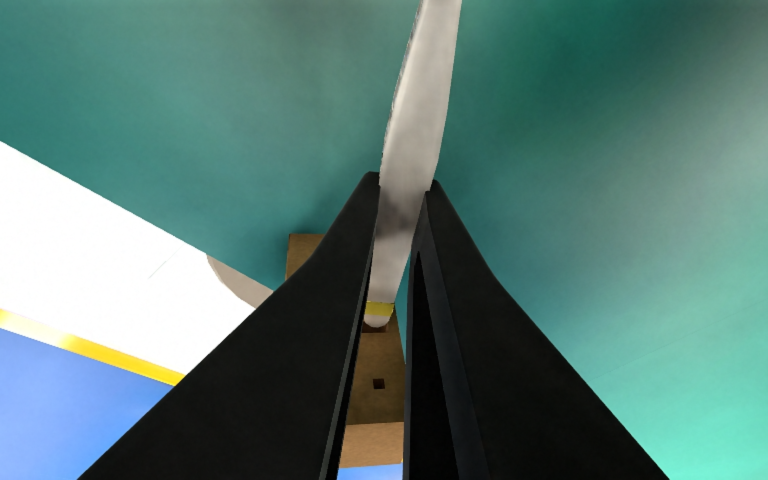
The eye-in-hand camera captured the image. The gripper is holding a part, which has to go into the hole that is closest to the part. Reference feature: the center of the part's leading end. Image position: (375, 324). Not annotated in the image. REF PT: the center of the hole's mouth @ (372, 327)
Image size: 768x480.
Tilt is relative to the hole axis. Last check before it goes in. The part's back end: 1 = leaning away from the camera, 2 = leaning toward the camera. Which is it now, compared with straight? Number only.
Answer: 2

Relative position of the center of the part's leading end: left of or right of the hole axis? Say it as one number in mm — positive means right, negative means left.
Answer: 0.8

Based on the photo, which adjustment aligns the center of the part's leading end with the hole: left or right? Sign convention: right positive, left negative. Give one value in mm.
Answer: -0.8

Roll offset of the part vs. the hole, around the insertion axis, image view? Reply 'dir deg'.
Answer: cw 9

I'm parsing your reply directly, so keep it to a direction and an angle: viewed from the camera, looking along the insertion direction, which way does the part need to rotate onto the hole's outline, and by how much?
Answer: counterclockwise 9°

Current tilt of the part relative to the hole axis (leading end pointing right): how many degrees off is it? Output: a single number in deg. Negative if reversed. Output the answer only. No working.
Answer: 0
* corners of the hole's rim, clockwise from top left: (355, 321), (387, 321), (389, 332), (356, 333)
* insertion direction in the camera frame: [-0.12, 0.76, 0.64]
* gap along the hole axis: 1.5 mm
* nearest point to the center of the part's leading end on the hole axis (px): (372, 324)
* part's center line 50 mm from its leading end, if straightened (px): (396, 202)
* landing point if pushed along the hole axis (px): (374, 327)
